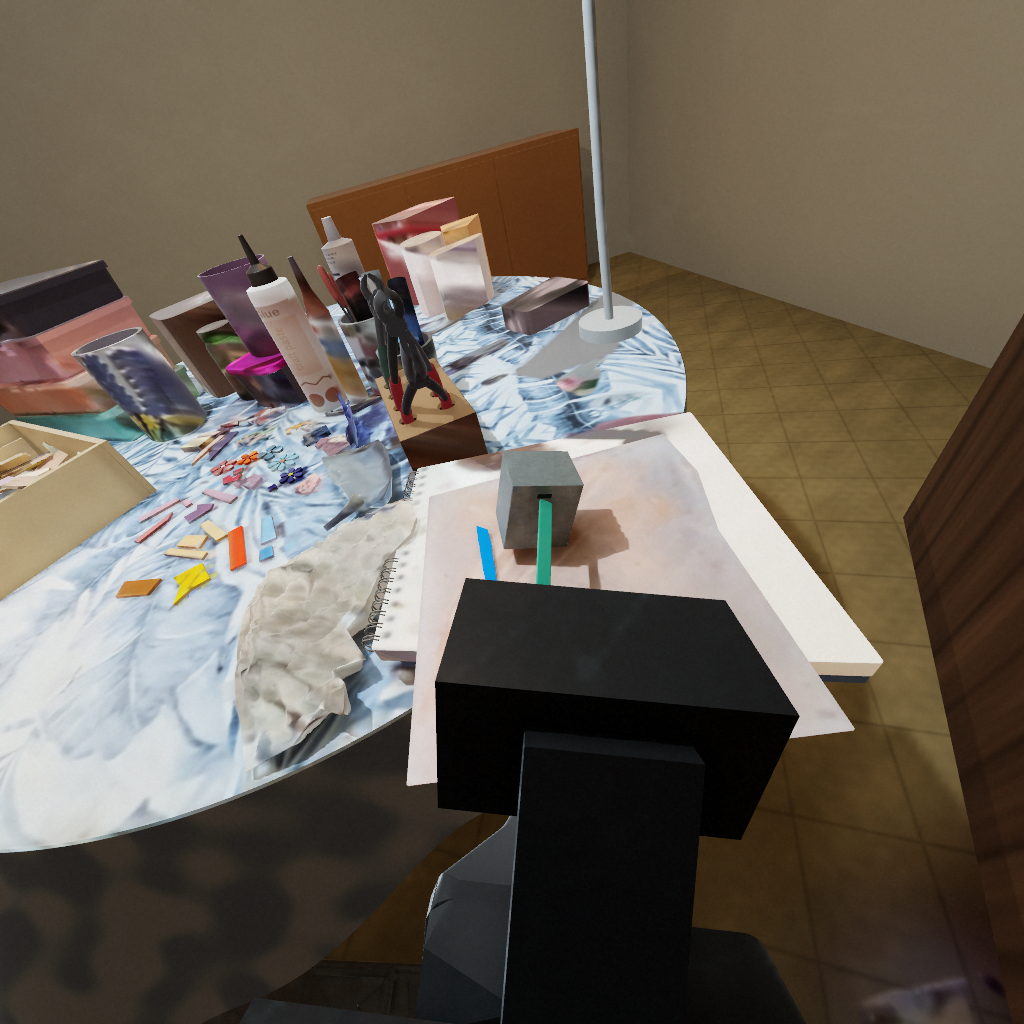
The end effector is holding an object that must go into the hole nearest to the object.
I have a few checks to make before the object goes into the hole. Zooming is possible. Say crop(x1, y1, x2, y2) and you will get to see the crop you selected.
crop(500, 450, 600, 550)
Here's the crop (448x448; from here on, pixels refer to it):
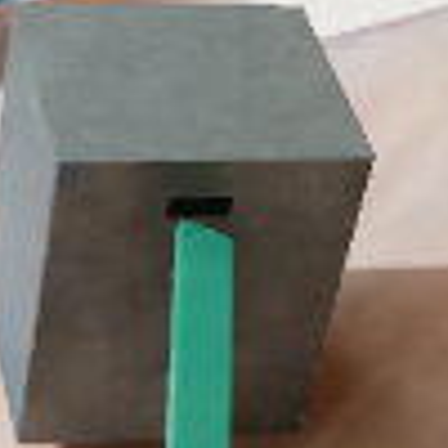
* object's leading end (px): [204, 232]
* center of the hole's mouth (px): [199, 207]
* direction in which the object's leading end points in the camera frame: [0.08, -0.66, 0.75]
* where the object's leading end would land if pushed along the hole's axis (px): [199, 216]

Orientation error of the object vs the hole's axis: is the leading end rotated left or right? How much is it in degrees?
right, 14°

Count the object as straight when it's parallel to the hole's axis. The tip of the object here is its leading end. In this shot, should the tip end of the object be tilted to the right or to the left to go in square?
It should be tilted to the left.

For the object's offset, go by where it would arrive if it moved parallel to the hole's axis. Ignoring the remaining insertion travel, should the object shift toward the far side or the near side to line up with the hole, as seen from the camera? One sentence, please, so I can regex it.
It should shift toward the near side.

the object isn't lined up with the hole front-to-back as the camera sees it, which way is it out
back, away from the camera
